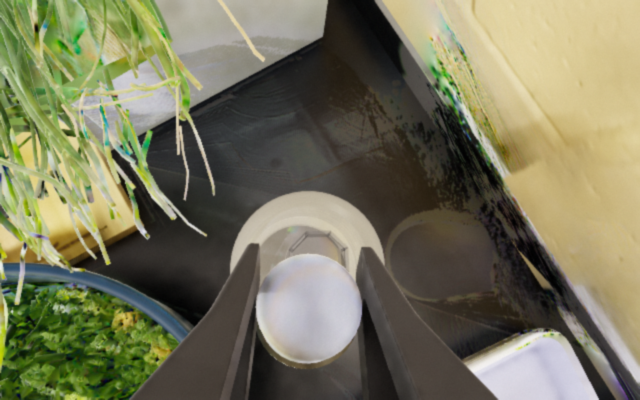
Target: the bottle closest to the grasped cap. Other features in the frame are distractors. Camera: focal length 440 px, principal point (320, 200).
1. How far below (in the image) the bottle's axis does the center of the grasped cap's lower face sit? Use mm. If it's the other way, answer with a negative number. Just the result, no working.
18.1
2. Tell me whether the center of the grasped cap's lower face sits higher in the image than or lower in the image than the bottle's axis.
Lower
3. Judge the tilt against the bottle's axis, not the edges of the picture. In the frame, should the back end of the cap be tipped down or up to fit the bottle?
down
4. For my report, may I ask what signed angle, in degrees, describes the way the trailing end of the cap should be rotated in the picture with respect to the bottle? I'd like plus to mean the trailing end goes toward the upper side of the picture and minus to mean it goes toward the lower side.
-12°
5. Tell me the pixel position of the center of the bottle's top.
(319, 260)
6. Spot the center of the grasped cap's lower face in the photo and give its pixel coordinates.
(306, 313)
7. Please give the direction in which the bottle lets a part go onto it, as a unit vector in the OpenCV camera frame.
[-0.07, 0.18, 0.98]
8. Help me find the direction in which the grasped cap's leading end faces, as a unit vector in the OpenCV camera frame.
[-0.07, 0.37, 0.92]
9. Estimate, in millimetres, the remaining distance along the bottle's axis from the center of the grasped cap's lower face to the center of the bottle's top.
Unclear when looking along the axis: roughly 22 to 41 mm. A look from the side would settle it.
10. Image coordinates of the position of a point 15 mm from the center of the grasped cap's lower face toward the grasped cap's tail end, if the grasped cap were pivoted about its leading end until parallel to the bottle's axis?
(309, 317)
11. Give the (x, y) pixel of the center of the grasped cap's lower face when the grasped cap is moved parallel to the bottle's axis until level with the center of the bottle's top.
(302, 306)
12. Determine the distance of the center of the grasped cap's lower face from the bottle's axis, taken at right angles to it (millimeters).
19.2 mm
